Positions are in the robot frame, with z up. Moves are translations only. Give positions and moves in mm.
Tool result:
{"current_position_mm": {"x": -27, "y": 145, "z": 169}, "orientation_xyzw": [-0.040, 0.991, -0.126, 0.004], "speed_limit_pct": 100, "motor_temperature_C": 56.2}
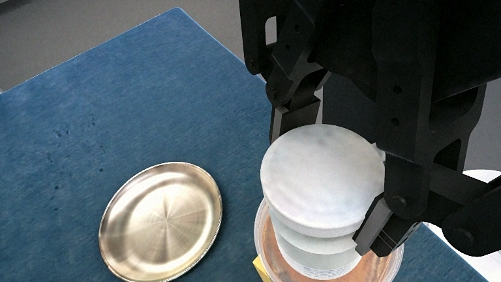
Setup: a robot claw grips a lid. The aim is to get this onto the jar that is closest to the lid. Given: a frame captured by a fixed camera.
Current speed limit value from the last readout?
100%
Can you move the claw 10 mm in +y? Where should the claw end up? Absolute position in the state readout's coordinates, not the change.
{"x": -27, "y": 155, "z": 169}
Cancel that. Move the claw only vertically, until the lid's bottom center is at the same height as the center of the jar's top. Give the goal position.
{"x": -27, "y": 145, "z": 162}
